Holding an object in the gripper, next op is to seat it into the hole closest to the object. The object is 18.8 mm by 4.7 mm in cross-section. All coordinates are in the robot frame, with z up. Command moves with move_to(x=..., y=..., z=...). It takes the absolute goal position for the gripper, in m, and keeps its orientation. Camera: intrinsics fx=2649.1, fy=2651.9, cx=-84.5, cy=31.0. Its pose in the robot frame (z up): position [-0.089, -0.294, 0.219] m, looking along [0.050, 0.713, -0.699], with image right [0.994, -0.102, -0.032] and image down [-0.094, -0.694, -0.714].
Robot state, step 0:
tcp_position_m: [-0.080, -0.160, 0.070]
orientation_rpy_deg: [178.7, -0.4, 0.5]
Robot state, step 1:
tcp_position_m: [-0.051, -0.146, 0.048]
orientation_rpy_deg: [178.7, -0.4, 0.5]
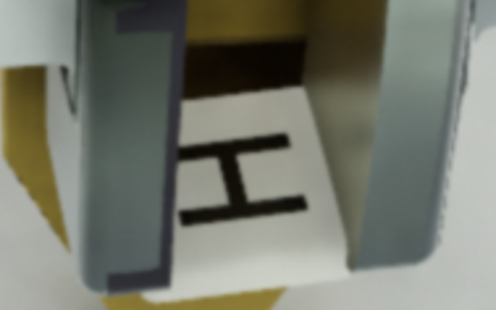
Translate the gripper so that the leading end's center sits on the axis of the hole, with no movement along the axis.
move_to(x=-0.051, y=-0.146, z=0.051)

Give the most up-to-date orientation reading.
[178.7, -0.4, 0.5]

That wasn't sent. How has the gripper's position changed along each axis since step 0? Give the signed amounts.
[0.029, 0.014, -0.022]

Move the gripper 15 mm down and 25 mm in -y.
move_to(x=-0.051, y=-0.171, z=0.033)
